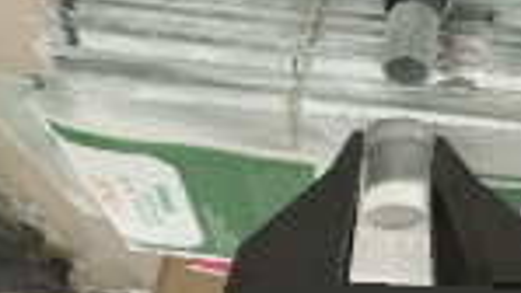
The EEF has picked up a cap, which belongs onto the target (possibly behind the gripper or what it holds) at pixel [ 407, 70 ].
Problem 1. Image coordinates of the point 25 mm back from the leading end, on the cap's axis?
(395, 204)

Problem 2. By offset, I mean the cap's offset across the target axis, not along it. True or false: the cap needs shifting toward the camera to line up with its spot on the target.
True

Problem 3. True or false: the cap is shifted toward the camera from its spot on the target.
False

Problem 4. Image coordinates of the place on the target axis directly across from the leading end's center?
(402, 116)

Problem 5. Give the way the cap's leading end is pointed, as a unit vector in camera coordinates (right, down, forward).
[0.04, -0.83, 0.55]

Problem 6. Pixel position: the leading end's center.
(399, 134)

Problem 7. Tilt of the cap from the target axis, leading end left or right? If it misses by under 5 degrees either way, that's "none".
none

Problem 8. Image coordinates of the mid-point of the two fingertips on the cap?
(397, 147)
